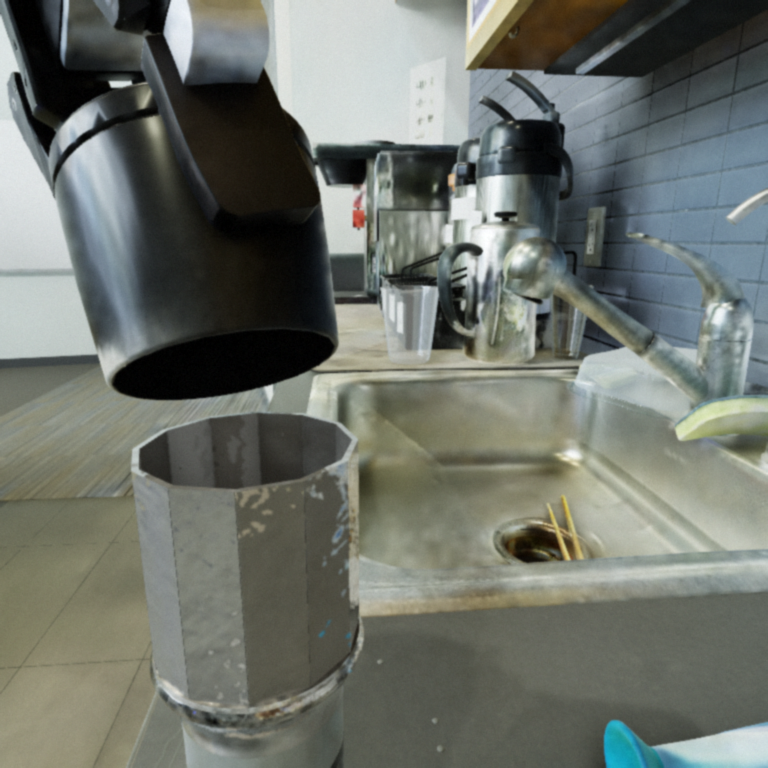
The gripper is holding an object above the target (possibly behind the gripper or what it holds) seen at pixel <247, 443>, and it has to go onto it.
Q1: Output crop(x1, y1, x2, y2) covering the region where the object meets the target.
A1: crop(0, 150, 410, 560)
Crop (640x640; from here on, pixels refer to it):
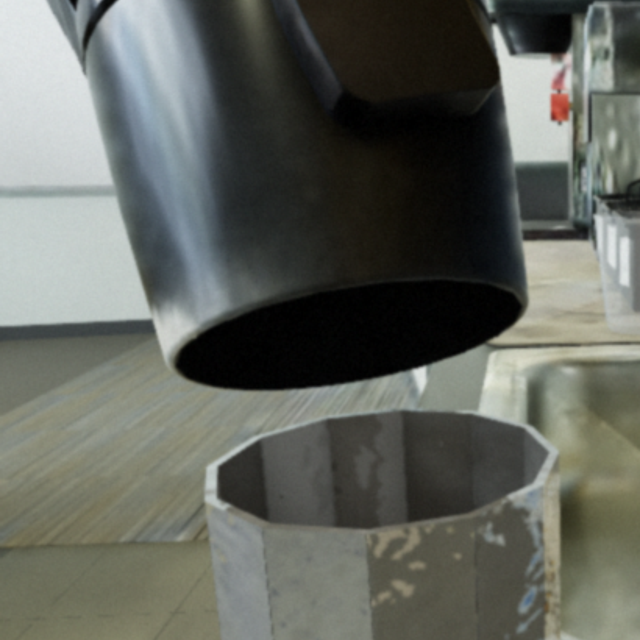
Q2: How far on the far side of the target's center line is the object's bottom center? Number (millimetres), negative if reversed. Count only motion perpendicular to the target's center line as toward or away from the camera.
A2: 4
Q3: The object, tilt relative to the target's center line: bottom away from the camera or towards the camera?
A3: towards
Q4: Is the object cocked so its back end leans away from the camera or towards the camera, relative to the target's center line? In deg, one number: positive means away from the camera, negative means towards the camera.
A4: 28
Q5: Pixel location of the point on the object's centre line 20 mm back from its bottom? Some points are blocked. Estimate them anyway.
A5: (335, 215)
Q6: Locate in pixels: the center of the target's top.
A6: (386, 458)
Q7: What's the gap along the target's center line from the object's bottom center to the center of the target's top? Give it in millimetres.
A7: 16 mm
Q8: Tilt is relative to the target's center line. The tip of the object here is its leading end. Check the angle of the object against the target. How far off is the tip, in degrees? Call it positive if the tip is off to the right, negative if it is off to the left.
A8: +7°
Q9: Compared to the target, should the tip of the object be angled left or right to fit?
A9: Left.
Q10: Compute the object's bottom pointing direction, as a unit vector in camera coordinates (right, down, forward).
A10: [0.24, 0.96, -0.18]
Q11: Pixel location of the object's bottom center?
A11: (360, 343)
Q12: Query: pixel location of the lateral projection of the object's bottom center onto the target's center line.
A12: (379, 349)
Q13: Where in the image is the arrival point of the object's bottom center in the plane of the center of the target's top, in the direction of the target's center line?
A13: (367, 450)
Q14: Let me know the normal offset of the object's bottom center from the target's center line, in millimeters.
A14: 5
